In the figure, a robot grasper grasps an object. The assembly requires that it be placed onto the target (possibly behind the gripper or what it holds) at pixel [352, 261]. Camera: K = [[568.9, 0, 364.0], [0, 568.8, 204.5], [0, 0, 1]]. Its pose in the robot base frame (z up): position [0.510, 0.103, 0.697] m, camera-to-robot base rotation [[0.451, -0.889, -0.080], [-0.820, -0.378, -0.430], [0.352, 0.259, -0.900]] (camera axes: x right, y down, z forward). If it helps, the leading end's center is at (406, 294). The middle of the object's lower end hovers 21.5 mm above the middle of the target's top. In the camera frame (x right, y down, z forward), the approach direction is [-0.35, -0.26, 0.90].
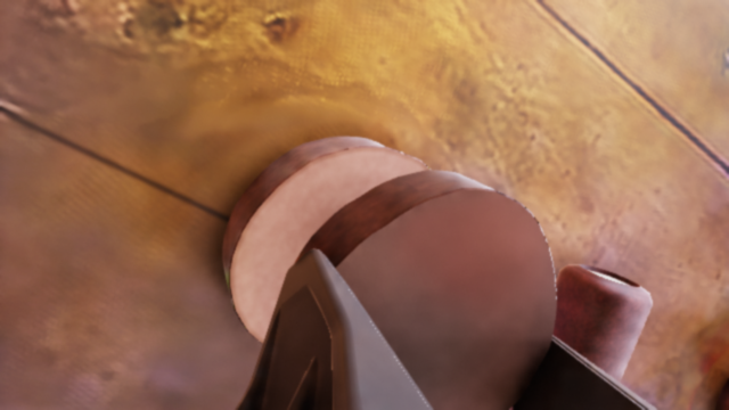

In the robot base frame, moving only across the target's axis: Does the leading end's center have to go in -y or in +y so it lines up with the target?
+y
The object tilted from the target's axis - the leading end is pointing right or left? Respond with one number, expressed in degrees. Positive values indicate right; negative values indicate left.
2
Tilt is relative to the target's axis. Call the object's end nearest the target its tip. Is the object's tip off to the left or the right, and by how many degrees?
The right, 2°
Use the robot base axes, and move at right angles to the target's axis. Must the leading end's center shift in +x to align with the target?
no
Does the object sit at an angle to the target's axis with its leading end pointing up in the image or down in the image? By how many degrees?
up, 2°
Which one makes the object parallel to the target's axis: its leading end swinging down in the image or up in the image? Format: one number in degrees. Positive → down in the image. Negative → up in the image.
2
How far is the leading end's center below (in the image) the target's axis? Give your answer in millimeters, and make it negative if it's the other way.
2
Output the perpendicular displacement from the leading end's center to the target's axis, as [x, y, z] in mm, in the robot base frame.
[-1.5, 6.9, 0.0]
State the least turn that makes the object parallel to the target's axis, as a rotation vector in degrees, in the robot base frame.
[1, 3, 0]
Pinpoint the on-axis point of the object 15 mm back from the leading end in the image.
(430, 323)
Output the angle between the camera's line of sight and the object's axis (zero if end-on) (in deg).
35°
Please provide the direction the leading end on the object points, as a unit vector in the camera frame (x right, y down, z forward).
[-0.31, -0.30, 0.90]
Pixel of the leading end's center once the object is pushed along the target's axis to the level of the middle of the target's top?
(374, 264)
